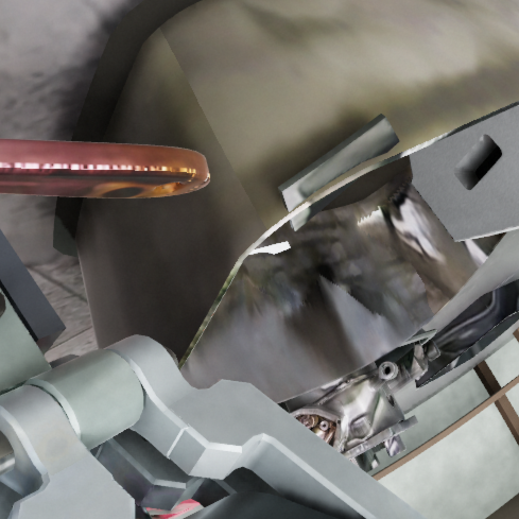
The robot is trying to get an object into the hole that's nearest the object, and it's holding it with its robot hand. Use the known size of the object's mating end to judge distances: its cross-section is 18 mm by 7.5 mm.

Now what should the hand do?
Turn the object 22 degrees counterclockwise, as seen from its tail end. Shift the object 10.6 mm up in the image and 12.3 mm closer to the camera. Then guide it straight in.
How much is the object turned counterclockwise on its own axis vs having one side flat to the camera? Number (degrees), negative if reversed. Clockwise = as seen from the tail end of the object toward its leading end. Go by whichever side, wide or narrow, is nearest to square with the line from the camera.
22
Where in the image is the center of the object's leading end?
(201, 174)
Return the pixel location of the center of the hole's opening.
(477, 162)
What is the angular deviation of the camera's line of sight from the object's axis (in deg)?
45
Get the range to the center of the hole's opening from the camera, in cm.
29.9 cm
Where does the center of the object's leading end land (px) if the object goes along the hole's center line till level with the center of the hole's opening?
(451, 185)
